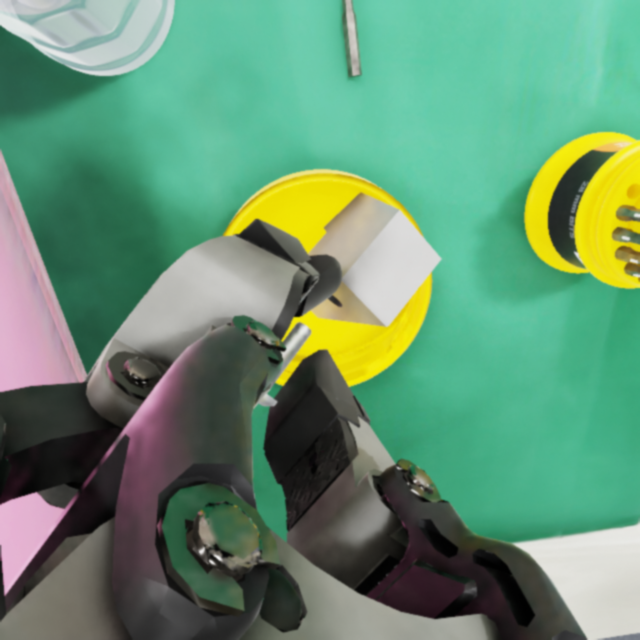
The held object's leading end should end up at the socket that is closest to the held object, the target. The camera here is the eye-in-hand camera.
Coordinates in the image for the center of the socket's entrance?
(333, 299)
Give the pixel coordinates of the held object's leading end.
(305, 326)
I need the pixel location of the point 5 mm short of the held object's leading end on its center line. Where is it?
(294, 341)
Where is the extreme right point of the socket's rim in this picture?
(342, 307)
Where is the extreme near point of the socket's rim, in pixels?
(335, 297)
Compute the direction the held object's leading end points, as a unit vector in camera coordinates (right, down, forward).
[0.58, -0.79, 0.19]
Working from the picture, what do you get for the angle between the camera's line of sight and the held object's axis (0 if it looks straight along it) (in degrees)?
81
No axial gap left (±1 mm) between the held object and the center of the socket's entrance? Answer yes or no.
No
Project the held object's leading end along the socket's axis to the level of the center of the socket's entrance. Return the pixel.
(333, 293)
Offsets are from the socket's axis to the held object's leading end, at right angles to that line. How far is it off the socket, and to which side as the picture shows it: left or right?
1.1 mm to the left
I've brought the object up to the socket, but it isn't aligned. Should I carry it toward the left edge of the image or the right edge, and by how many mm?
The right edge, 1.1 mm
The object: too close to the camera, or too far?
Too close
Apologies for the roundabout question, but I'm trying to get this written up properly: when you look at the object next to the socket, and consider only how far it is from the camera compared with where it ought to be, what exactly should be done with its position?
Move it farther from the camera
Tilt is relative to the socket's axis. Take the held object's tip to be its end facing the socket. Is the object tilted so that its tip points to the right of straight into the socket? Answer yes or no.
no
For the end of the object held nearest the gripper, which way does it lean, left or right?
right
